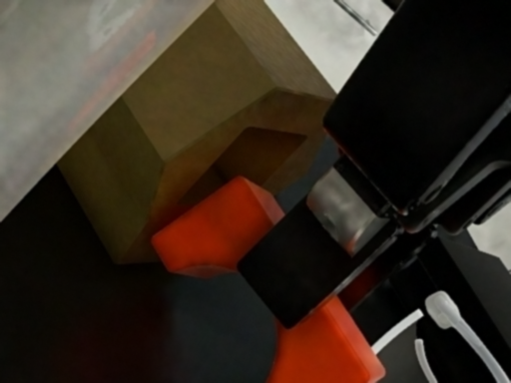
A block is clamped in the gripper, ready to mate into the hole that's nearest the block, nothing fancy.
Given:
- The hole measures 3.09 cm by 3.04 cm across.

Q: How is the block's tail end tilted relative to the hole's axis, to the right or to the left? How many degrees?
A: 2° left
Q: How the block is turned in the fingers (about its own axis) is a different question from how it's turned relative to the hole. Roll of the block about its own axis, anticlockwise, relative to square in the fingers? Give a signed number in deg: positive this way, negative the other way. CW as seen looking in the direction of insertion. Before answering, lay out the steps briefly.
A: Across its leading end, its midline runs from [168, 243] to [255, 182]
Square in the fingers, that would run from [172, 244] to [252, 181]
So it's rolled about 10° clockwise
Answer: -10
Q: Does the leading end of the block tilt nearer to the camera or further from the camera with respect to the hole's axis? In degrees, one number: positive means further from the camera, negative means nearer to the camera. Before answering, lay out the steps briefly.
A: If it were straight, the block would be seen about 67° from end-on
It's seen about 73° from end-on
Its tail end leans 73 - 67 = 6° further from the camera, so its leading end points nearer to the camera
Answer: -6
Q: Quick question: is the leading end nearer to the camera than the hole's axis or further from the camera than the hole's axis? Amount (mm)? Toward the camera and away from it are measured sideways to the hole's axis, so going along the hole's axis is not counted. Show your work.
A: Leading end at [211, 213], hole at [244, 169]
Gap along the axis ≈ 4.1 mm
Pushed straight in, it lands at [204, 202]
Its miss has a component of 4.9 px further from the camera
Scale that way ≈ 1.5 px/mm
Offset = 4.9 / 1.5 = 3.3 mm
Answer: 3.3 mm further
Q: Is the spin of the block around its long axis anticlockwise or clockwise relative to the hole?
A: clockwise
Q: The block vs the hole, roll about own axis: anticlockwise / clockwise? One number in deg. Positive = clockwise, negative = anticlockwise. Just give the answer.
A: 19
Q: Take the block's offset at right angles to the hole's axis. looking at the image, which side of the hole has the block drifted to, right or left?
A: left
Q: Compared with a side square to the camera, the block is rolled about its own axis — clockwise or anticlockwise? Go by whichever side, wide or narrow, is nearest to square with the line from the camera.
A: anticlockwise
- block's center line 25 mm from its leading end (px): [258, 289]
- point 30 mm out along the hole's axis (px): [303, 255]
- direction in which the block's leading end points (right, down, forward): [-0.52, -0.81, 0.29]
